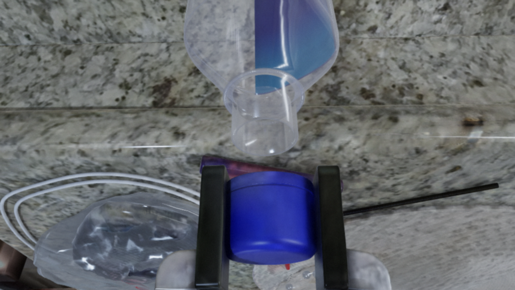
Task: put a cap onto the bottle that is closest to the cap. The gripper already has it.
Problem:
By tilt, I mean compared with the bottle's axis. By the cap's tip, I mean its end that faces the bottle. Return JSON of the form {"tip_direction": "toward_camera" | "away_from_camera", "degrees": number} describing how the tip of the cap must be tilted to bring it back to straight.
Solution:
{"tip_direction": "away_from_camera", "degrees": 8}
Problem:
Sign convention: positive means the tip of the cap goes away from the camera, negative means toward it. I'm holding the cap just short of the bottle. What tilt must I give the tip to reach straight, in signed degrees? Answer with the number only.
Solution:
8
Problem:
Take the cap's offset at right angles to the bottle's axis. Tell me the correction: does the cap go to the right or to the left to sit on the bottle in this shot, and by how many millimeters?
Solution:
To the left, 1 millimeter
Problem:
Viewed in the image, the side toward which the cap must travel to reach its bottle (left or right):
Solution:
Left
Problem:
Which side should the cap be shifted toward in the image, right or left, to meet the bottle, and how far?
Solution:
Left, 1 mm
